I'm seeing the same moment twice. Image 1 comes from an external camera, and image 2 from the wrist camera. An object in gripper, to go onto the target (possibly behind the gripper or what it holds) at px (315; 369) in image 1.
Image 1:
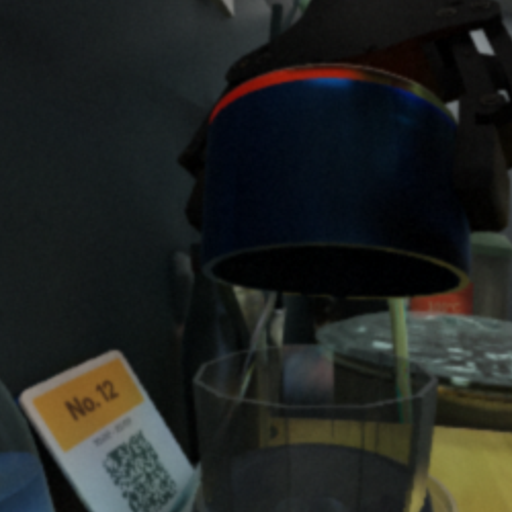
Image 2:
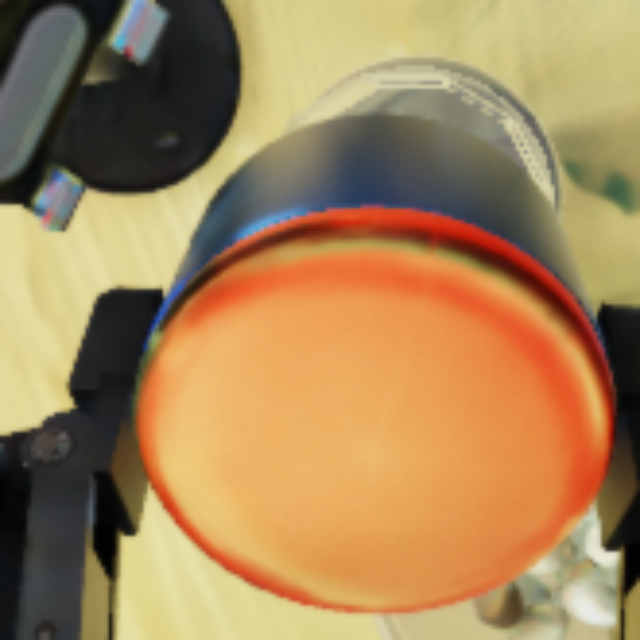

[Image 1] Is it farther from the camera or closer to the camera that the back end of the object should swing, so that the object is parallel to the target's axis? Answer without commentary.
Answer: closer
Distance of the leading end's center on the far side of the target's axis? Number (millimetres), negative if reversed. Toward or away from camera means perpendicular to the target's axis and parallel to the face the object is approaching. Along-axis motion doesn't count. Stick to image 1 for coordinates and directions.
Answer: 7.7
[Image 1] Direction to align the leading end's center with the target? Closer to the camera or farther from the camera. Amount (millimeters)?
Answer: 7.7 mm closer
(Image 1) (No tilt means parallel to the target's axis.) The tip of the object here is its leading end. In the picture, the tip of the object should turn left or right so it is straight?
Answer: right
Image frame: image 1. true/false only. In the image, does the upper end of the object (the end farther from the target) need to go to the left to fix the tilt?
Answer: true
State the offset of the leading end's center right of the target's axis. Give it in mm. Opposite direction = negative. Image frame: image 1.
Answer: 5.0
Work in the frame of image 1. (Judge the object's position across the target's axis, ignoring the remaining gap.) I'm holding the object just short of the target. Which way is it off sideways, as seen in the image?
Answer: Right.
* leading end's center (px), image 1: [335, 276]
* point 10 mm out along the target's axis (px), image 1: [314, 327]
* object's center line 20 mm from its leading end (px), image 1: [335, 199]
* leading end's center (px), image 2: [381, 302]
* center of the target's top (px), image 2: [401, 231]
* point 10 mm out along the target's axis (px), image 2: [396, 238]
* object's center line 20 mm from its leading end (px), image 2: [379, 364]
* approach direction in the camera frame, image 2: [0.08, -0.27, 0.96]
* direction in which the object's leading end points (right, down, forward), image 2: [-0.01, -0.51, 0.86]
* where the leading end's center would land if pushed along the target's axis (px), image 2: [393, 279]
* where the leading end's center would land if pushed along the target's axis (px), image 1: [336, 361]
